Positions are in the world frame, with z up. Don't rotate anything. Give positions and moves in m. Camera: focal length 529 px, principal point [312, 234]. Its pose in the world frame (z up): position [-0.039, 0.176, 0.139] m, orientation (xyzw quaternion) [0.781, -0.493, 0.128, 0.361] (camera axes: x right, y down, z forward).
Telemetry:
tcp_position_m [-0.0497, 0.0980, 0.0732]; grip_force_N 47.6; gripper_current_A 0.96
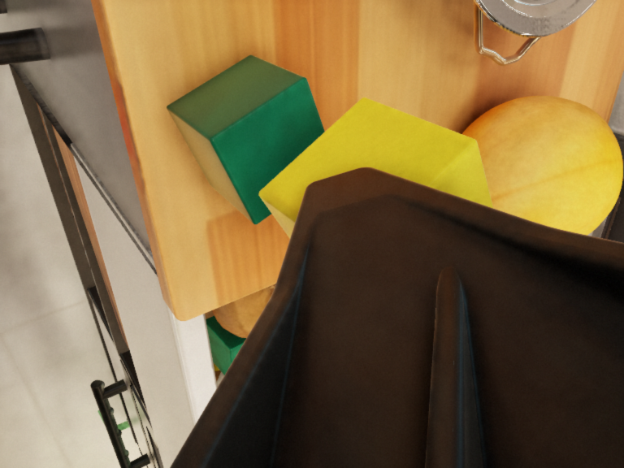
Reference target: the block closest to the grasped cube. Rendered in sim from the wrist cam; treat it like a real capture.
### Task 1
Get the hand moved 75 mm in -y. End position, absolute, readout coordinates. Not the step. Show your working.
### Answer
Now at [-0.0497, 0.0980, 0.0732]
Move by [0.0000, -0.0750, 0.0000]
x: -0.0497 + 0.0000 = -0.0497
y: 0.0980 - 0.0750 = 0.0230
z: 0.0732 + 0.0000 = 0.0732
Answer: [-0.0497, 0.0230, 0.0732]
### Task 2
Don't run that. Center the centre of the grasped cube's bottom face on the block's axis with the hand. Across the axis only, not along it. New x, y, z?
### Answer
[-0.0501, 0.0950, 0.0732]
